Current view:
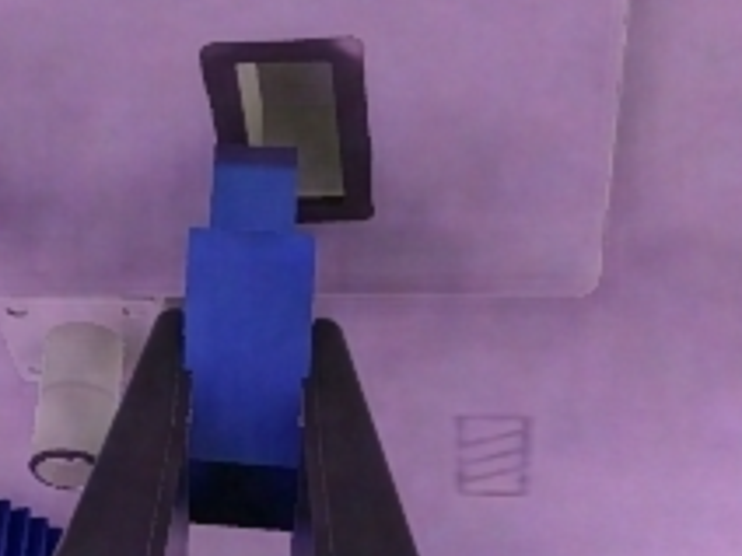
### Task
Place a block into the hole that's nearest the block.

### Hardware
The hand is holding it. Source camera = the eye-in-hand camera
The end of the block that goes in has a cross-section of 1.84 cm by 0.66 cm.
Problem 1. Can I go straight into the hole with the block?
Not yet. Tilt the block's back end 4 degrees away from the camera, pivoting on its leading end. Twist it 7 degrees counterclockwise, as seen from its back end. Shift the block 2.9 mm right and 9.1 mm toward the camera. Then push it straight in.
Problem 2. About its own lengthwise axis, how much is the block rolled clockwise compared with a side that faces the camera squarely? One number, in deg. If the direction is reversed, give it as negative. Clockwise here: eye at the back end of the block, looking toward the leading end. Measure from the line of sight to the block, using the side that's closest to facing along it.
0
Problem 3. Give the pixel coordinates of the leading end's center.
(253,215)
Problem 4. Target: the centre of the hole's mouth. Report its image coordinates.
(292,137)
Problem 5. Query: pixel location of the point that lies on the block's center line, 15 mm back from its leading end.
(245,368)
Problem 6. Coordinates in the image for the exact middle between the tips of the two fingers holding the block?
(252,374)
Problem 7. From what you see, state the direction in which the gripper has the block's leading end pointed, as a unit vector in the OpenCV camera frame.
[0.12, -0.72, 0.68]
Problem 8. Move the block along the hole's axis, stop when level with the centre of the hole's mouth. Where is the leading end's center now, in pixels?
(254,199)
